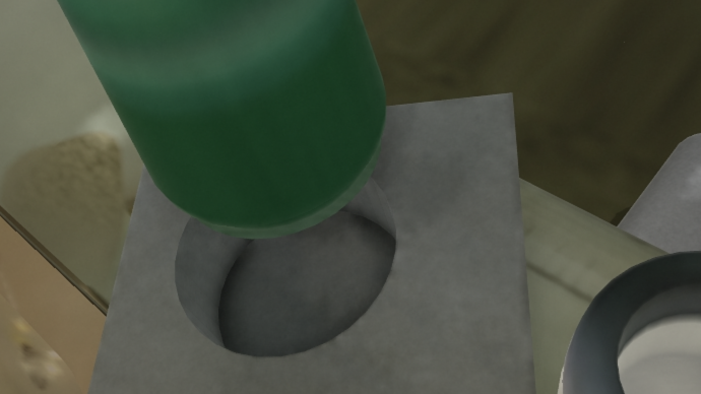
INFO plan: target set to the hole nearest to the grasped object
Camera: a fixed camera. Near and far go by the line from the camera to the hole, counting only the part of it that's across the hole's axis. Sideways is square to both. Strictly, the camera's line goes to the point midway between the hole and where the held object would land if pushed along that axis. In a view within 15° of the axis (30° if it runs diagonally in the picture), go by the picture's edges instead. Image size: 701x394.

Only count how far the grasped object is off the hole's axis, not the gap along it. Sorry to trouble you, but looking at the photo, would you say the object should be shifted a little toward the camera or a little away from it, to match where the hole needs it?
toward

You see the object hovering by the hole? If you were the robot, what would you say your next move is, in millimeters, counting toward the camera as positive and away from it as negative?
+10.5 mm

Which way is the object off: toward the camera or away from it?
Away from the camera, 10.5 mm.

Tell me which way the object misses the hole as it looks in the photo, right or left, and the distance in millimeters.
Right, 10.3 millimeters

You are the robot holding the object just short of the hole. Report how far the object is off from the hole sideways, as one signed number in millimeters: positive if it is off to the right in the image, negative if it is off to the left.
+10.3 mm

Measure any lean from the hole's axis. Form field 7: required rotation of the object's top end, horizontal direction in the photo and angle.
Left, 3.0°

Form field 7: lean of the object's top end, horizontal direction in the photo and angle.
Right, 3.0°

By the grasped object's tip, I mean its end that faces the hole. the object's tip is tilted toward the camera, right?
yes

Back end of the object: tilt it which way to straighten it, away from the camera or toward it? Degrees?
Toward the camera, 3.7°
